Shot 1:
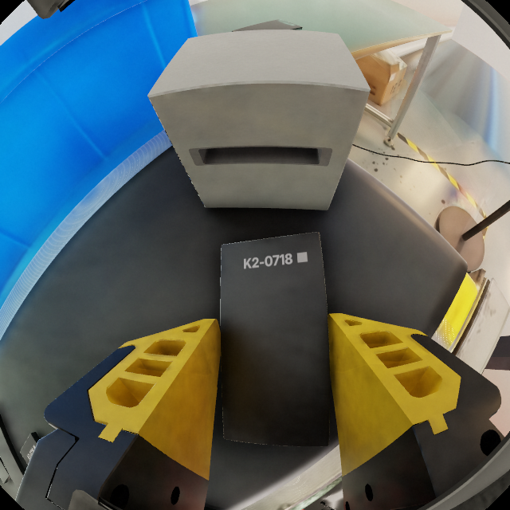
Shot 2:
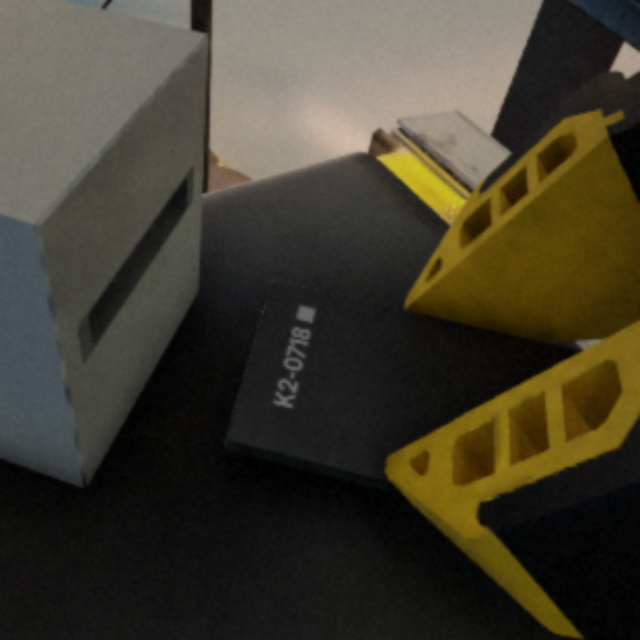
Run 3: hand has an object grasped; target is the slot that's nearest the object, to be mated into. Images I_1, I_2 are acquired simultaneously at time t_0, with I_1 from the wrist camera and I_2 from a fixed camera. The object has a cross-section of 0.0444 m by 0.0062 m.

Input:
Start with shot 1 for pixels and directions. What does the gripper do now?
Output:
Tilt the object's rear end 5° to the left, pivoting on its leading end. Turn it 13° clockwise, as seen from its rear end. Shift the object 5.8 mm to the left and 27.4 mm nearer to the camera. Then guide it straight in.

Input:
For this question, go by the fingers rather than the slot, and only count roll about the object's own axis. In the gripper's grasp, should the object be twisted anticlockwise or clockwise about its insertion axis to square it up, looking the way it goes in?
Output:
Clockwise

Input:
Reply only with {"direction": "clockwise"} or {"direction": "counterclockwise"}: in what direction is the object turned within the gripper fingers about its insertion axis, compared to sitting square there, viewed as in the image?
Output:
{"direction": "counterclockwise"}
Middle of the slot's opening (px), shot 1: x=259, y=154
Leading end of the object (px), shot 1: x=269, y=240
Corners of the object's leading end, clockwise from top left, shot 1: x=220, y=244, x=319, y=230, x=319, y=236, x=226, y=248
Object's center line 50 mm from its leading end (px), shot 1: x=273, y=357
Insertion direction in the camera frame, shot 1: [0.06, -0.95, 0.31]
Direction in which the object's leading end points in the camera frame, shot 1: [-0.02, -0.95, 0.31]
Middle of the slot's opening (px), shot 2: x=144, y=254
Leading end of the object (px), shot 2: x=249, y=359
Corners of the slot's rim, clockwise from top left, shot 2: x=187, y=175, x=186, y=208, x=92, y=348, x=88, y=314
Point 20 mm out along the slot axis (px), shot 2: x=233, y=280
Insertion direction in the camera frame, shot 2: [-0.94, -0.29, 0.16]
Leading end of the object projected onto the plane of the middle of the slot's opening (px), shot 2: x=154, y=329
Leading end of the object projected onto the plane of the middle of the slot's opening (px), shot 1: x=271, y=193
